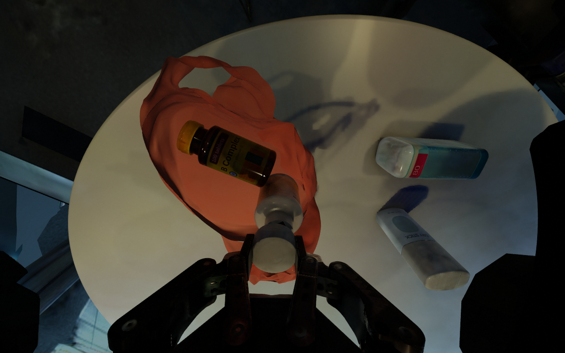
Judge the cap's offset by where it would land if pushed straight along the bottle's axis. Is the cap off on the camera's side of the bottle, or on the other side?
the camera's side

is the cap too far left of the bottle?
yes
